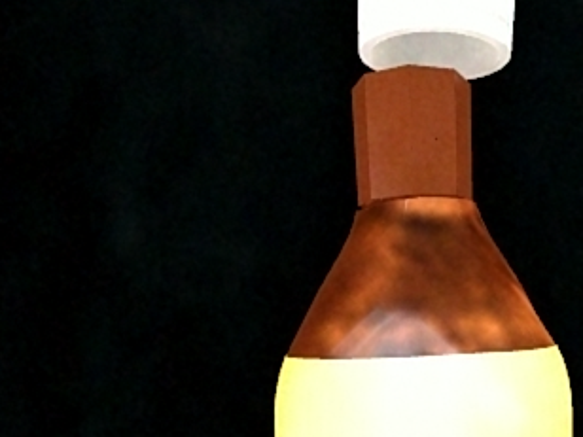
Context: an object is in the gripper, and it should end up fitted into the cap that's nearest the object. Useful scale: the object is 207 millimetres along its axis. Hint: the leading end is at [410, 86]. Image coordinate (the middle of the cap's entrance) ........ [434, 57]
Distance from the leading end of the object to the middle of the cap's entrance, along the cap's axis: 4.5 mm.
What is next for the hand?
Tilt the object's back end 4° left, pivoting on its leading end. Move the object 4.5 mm right and 2.0 mm towards the camera. Then slide it straight in.

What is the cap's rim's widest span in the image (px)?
129

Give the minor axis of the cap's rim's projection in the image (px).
47

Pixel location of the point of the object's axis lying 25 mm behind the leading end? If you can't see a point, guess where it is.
[416, 221]

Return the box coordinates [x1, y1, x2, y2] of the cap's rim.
[369, 31, 499, 78]

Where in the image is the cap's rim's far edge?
[433, 79]

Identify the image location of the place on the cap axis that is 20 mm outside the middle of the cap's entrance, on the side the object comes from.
[431, 170]

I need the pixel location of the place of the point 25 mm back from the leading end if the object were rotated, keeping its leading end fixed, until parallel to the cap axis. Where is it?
[408, 221]

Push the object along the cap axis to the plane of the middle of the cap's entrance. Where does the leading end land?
[411, 60]
